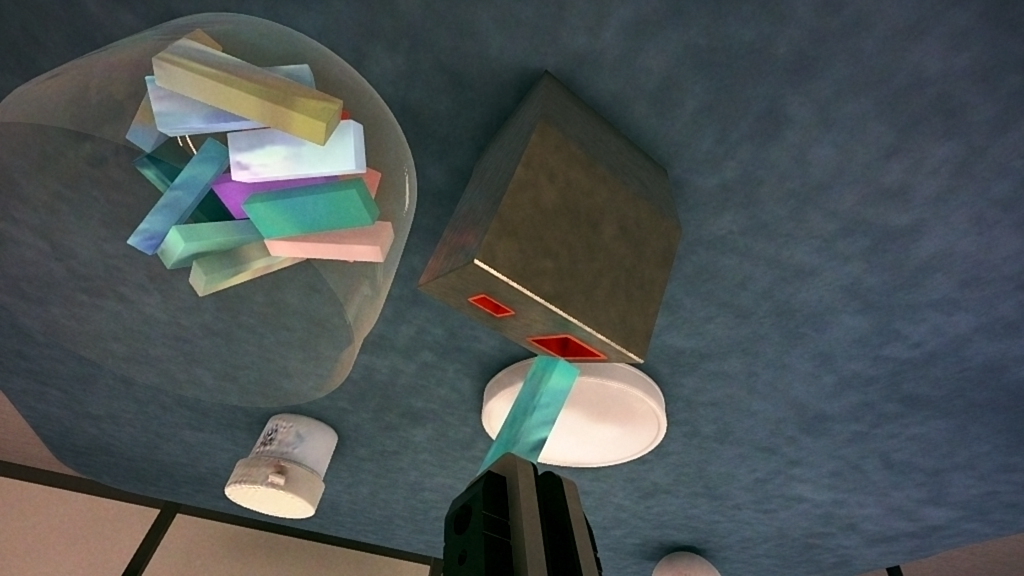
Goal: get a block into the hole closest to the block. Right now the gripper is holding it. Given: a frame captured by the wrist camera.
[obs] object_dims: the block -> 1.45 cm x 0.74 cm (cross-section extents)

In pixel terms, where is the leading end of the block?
[558, 362]
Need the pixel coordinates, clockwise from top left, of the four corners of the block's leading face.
[537, 354], [561, 357], [581, 370], [555, 366]
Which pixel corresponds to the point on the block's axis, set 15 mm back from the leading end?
[535, 409]
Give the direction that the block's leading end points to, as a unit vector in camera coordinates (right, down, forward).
[0.46, -0.84, 0.28]
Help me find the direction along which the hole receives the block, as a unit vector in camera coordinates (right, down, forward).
[0.37, -0.87, 0.34]
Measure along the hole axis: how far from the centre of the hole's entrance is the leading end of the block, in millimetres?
3.8 mm
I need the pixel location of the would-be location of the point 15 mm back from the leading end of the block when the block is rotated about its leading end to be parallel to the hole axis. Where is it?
[540, 411]
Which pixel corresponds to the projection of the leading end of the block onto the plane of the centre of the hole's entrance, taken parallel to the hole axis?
[562, 350]
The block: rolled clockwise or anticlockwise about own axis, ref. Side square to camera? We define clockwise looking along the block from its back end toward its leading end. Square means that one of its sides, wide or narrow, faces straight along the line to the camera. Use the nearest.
clockwise
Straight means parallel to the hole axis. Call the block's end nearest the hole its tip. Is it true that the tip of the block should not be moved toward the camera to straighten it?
Yes
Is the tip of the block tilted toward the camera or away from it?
toward
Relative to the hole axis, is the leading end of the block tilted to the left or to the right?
right
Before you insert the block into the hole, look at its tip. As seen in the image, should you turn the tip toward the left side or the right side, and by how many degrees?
The left side, 6.2 degrees
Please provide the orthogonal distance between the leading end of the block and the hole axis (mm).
2.8
